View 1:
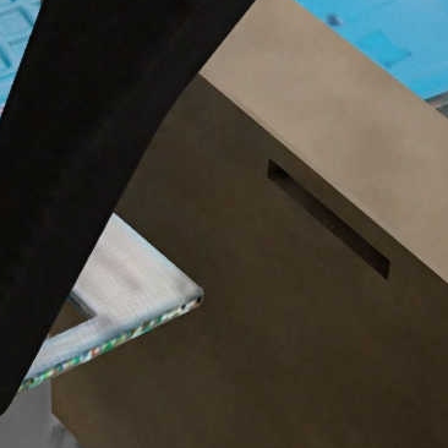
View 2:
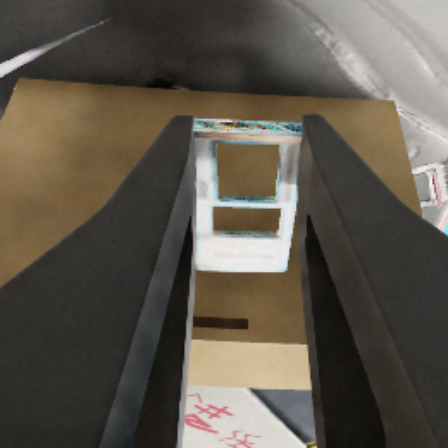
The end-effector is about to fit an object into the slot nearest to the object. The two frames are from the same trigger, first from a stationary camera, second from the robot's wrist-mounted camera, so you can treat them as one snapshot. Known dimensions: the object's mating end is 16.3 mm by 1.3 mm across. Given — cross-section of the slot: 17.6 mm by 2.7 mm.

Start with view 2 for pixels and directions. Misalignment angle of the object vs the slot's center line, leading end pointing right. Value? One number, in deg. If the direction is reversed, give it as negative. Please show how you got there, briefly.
Leading end at (240, 269)
30 mm back along its center line: (250, 159)
If it were straight, that would be at (253, 138)
The difference has a component of 2.1 px left
At about 6.63 px/mm, that's 2.1 / 6.63 = 0.3 mm
Its rear end leans asin(0.3 / 30) = 1° that way, so its leading end points right
So: 1
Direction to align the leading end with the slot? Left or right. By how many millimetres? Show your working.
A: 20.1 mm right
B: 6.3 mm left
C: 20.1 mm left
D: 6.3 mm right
Leading end at (240, 269), slot at (201, 321)
Gap along the axis ≈ 16.5 mm
Pushed straight in, it lands at (234, 326)
Its miss has a component of 33.2 px right
Scale that way ≈ 5.3 px/mm
Offset = 33.2 / 5.3 = 6.3 mm
So: B
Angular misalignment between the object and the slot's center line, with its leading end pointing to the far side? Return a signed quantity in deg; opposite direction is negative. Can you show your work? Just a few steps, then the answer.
If it were straight, the object would be seen about 43° from end-on
It's seen about 33° from end-on
Its rear end leans 43 - 33 = 10° to the near side, so its leading end points to the far side
So: 10
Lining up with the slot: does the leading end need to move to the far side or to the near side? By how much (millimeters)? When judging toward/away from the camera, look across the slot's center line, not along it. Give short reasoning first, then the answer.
View 2: leading end at (240, 269), slot at (201, 321)
View 1: leading end at (152, 248), slot at (326, 217)
Let g be the gap along the axis, d the offset away from view 2's camera, and s the offset to the right in view 2
s ≈ 6.3 mm
In view 2 it looks 9.7 mm out along the axis: 0.62 g + 0.78 d - 0.02 s = 9.7
In view 1 it looks 15.7 mm out along the axis: 0.86 g + 0.43 d + 0.28 s = 15.7
Solving: g = 16.4 mm, d = -0.5 mm
So: Far side, 0.5 mm
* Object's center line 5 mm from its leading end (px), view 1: (111, 266)
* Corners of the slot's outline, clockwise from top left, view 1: (268, 157), (390, 261), (387, 280), (267, 176)
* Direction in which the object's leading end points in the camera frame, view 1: [0.76, -0.31, 0.57]
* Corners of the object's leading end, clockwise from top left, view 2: (195, 264), (285, 267), (285, 273), (195, 270)
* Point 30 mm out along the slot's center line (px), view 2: (208, 210)
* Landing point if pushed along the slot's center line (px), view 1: (285, 176)
